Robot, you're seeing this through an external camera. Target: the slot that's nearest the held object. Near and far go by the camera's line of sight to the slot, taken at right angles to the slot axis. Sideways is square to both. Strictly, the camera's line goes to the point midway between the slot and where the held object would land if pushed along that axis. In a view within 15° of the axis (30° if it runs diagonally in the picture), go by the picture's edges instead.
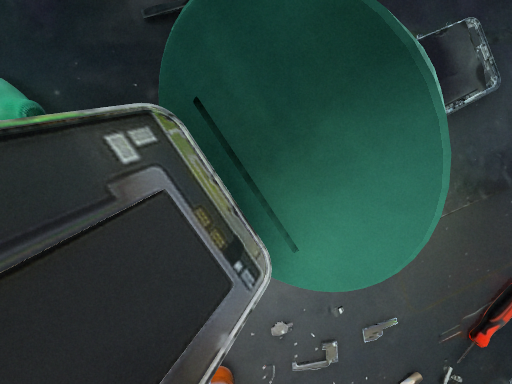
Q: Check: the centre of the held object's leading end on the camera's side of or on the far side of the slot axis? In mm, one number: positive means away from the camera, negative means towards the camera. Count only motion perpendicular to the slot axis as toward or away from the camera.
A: 0.6
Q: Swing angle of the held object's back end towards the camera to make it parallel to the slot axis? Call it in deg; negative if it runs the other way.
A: -6
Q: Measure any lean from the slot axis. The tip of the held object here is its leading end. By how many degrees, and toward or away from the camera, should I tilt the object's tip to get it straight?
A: 6 degrees, toward the camera.
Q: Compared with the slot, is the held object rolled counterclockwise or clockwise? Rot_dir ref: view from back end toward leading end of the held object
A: clockwise
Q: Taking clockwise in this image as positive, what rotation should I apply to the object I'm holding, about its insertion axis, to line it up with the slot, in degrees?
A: -2°
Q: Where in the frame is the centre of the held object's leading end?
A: (227, 189)
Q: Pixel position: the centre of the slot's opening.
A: (247, 178)
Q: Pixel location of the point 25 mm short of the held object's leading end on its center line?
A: (173, 225)
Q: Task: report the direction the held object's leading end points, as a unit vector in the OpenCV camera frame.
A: [0.53, -0.43, 0.73]
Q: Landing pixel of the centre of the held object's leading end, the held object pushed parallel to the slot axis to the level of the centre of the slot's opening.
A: (245, 177)
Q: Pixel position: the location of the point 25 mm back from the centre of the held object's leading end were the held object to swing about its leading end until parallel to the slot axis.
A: (170, 226)
